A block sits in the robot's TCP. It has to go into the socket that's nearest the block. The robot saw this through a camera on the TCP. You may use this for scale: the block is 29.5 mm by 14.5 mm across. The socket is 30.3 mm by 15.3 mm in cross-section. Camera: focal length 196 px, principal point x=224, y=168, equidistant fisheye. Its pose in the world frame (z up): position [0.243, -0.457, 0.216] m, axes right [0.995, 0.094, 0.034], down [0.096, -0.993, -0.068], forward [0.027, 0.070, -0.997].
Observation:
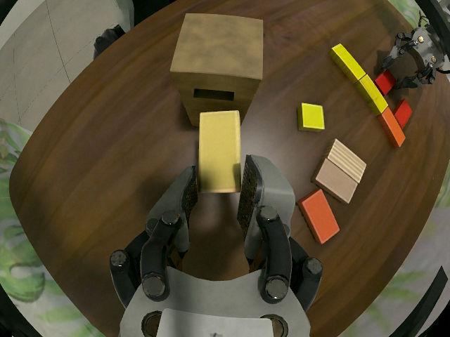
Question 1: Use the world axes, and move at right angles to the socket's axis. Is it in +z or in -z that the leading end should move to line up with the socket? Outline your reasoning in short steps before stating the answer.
Move right ≈ -7.1 mm, along [1.00, 0.00, -0.05]
Move away from the camera ≈ -16.5 mm, along [-0.05, 0.00, -1.00]
z: -7.1 × -0.05 + -16.5 × -1.0 = 16.9 mm
So: +z

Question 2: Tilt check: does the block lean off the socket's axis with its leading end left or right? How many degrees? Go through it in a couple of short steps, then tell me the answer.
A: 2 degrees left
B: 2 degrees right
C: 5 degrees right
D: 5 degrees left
Leading end at x=220, y=114
50 mm back along its center line: x=220, y=179
If it were straight, that would be at x=213, y=179
The difference has a component of 6.5 px right
At about 1.37 px/mm, that's 6.5 / 1.37 = 4.7 mm
Its back end leans asin(4.7 / 50) = 5° that way, so its leading end points left
So: D

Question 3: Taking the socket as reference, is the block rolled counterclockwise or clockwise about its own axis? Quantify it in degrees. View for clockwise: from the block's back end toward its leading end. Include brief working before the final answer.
Across its leading end, its midline runs from x=201, y=115 to x=239, y=113
Matched to the socket, that would run from x=201, y=114 to x=239, y=115
So it's rolled about 10° counterclockwise
So: Counterclockwise, 10 degrees

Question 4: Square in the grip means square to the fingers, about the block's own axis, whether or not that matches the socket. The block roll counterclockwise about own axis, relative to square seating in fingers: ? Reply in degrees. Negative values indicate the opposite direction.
9

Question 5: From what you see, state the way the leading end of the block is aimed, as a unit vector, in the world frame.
[-0.10, 0.99, -0.06]

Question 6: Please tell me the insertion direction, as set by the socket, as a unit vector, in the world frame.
[0.00, 1.00, 0.00]

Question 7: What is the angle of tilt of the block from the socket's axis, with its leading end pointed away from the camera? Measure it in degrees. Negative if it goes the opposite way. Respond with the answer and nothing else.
4

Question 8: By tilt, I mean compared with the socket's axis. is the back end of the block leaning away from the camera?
no

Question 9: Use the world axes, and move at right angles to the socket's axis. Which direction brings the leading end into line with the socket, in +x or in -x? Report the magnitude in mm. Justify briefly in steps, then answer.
Move right ≈ -7.1 mm, along [1.00, 0.00, -0.05]
Move away from the camera ≈ -16.5 mm, along [-0.05, 0.00, -1.00]
x: -7.1 × 1.0 + -16.5 × -0.05 = -6.3 mm
So: -x, 6.3 mm

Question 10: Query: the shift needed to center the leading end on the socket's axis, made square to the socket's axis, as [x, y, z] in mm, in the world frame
[-6.3, 0.0, 16.8]

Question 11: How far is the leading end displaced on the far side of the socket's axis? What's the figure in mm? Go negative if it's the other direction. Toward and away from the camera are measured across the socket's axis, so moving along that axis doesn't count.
16.5

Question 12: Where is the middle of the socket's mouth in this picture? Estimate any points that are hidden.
x=213, y=94

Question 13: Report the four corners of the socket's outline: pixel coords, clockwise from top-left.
x=190, y=88, x=235, y=92, x=233, y=101, x=193, y=97

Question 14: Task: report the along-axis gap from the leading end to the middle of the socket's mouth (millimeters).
8.8 mm

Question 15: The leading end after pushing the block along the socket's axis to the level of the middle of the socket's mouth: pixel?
x=221, y=104
